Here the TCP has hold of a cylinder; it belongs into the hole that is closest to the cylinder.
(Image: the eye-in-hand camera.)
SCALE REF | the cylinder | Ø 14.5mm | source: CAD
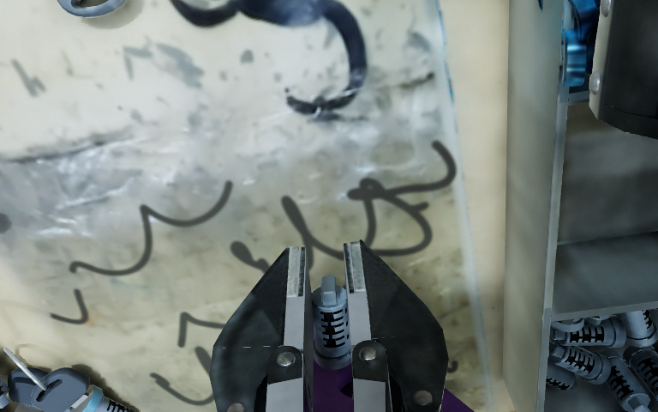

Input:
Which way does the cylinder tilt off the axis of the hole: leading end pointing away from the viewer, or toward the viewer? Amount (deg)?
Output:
1 degree away
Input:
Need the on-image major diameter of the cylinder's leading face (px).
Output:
42
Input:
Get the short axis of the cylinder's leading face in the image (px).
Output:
31
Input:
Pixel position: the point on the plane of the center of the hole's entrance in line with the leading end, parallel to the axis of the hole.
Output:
(338, 391)
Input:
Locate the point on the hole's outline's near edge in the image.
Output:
(361, 398)
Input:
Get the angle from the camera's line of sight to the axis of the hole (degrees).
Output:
41
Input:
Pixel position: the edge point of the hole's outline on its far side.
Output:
(356, 361)
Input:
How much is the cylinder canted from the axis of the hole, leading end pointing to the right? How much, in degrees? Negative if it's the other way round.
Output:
-1
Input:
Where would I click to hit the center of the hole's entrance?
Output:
(358, 379)
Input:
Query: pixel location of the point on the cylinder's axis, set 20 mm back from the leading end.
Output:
(330, 310)
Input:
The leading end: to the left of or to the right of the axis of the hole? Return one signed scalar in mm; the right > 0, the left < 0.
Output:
-7.9
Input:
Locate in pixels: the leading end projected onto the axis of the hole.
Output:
(355, 341)
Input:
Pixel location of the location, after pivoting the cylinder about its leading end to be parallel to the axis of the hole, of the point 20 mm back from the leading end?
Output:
(329, 309)
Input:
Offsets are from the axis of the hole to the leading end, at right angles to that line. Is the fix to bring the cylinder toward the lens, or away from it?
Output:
Away from the lens, 4.8 mm.
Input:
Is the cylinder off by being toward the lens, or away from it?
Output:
Toward the lens, 4.8 mm.
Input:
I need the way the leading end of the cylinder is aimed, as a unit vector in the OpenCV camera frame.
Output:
[0.07, 0.88, 0.48]
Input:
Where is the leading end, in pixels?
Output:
(334, 354)
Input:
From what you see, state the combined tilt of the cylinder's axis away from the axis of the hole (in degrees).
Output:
2
